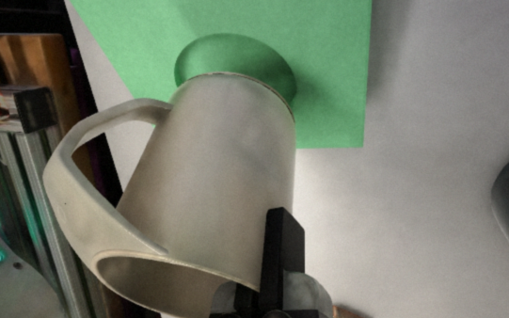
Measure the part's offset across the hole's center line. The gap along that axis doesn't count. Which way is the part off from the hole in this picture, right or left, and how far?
Right, 4.1 mm
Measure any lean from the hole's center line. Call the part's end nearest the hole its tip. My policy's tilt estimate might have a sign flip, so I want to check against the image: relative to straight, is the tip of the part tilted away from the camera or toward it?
The tip is tilted away from the camera.
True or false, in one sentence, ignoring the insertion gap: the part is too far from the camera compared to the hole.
False, it is not too far from the camera.
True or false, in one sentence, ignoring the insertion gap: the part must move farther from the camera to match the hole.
True, it must move farther from the camera.
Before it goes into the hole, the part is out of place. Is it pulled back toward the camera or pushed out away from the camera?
Pulled back
